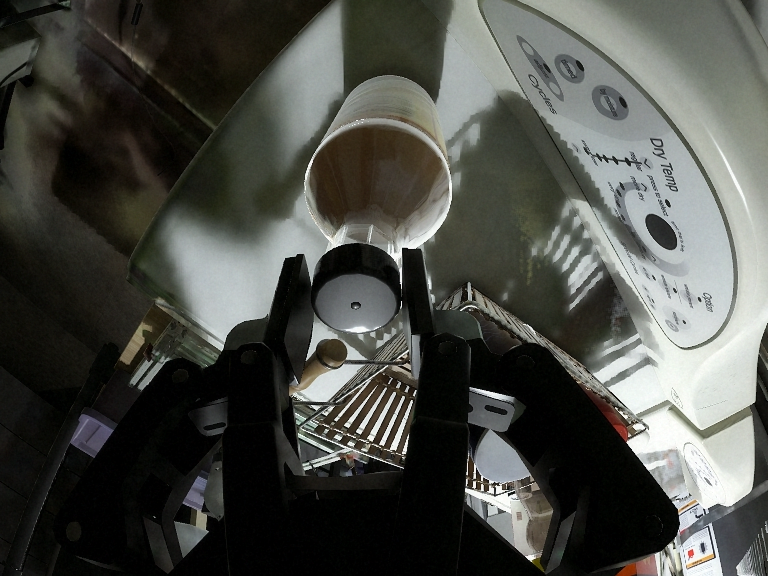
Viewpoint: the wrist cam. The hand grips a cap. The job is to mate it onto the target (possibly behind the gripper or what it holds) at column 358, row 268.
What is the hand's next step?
Tilt the cap's tail end 5 degrees left, pivoting on its leading end. Shift the cap 2.1 mm to the near side. Then guide it straight on.
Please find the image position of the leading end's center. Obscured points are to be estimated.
(356,278)
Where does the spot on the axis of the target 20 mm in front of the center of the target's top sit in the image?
(350,308)
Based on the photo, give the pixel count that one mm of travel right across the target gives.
2.9
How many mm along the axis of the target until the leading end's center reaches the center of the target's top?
3.2 mm
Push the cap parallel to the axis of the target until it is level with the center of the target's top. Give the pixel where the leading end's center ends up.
(358,272)
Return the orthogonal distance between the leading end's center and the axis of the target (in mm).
2.1
